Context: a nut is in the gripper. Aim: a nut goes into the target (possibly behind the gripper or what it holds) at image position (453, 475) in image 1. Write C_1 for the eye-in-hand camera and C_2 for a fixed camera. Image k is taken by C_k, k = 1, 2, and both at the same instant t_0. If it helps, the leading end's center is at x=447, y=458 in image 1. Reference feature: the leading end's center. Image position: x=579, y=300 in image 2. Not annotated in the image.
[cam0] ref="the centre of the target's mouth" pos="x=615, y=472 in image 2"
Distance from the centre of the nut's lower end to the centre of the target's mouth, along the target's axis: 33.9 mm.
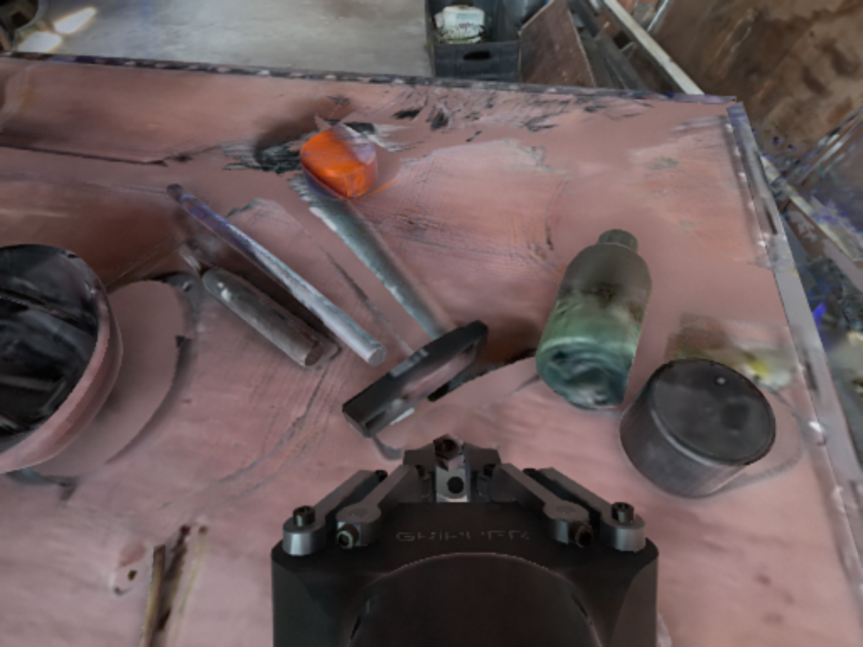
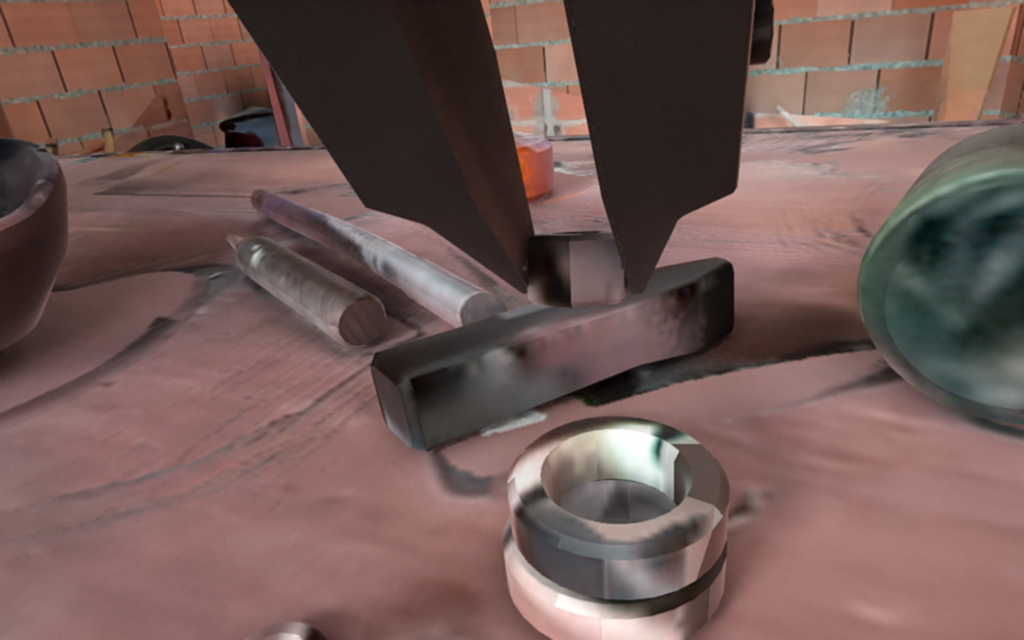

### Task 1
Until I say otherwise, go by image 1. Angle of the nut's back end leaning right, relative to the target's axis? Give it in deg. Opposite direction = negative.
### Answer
-2
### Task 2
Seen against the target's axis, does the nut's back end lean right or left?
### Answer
left
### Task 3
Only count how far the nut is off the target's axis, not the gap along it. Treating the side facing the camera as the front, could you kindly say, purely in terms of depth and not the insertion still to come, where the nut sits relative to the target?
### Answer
In front of it
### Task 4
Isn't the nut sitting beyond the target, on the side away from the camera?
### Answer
No
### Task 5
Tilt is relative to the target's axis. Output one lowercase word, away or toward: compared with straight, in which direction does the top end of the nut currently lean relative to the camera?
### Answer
away
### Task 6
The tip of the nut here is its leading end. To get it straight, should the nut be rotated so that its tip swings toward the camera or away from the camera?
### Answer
Away from the camera
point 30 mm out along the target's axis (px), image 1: x=455, y=454
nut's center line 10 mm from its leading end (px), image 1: x=448, y=445
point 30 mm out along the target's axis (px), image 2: x=610, y=314
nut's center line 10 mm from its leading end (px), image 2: x=577, y=232
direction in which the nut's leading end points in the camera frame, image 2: [0.04, 0.98, 0.17]
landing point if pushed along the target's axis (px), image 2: x=589, y=483
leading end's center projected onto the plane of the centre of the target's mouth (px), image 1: x=446, y=482
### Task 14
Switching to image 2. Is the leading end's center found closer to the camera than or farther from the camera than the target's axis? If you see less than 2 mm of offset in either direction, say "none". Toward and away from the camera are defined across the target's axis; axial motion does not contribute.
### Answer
closer
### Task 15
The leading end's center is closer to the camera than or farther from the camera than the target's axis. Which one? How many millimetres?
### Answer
3.1 mm closer
